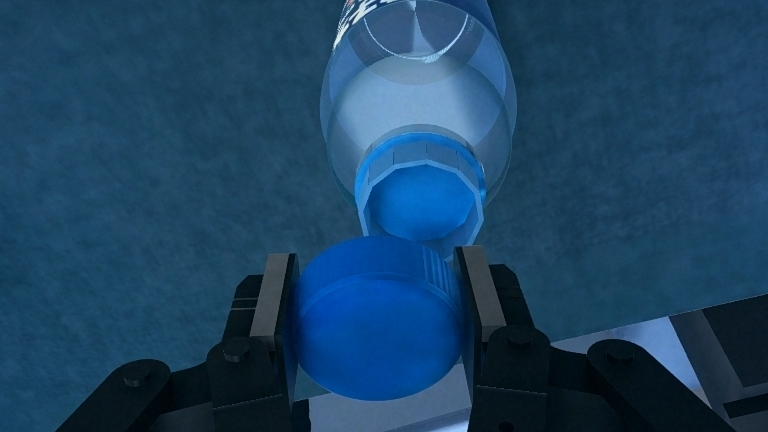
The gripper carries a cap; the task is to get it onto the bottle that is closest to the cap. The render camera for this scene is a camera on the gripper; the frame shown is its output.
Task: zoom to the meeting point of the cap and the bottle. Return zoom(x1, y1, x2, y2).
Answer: zoom(190, 62, 560, 432)
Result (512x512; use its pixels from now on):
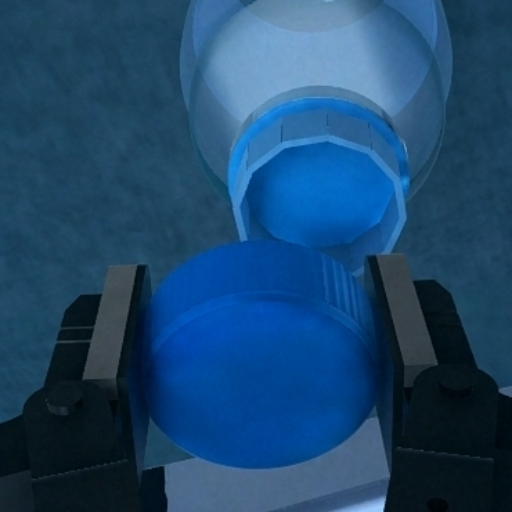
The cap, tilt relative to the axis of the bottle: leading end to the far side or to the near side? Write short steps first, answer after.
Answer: If it were straight, the cap would be seen about 37° from end-on
It's seen about 42° from end-on
Its back end leans 42 - 37 = 5° to the far side, so its leading end points to the near side
Answer: Near side
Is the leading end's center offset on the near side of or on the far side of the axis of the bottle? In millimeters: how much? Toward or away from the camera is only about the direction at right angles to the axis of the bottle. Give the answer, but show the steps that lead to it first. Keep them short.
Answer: Leading end at (259, 330), bottle at (319, 212)
Gap along the axis ≈ 32.5 mm
Pushed straight on, it lands at (263, 232)
Its miss has a component of 20.0 px to the far side
Scale that way ≈ 4.3 px/mm
Offset = 20.0 / 4.3 = 4.7 mm
Answer: Far side, 4.7 mm
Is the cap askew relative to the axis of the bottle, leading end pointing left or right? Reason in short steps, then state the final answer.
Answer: Leading end at (259, 330)
10 mm back along its center line: (261, 370)
If it were straight, that would be at (257, 366)
The difference has a component of 3.4 px right
At about 5.99 px/mm, that's 3.4 / 5.99 = 0.6 mm
Its back end leans asin(0.6 / 10) = 3° that way, so its leading end points left
Answer: Left
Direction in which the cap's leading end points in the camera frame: [-0.04, -0.58, 0.81]
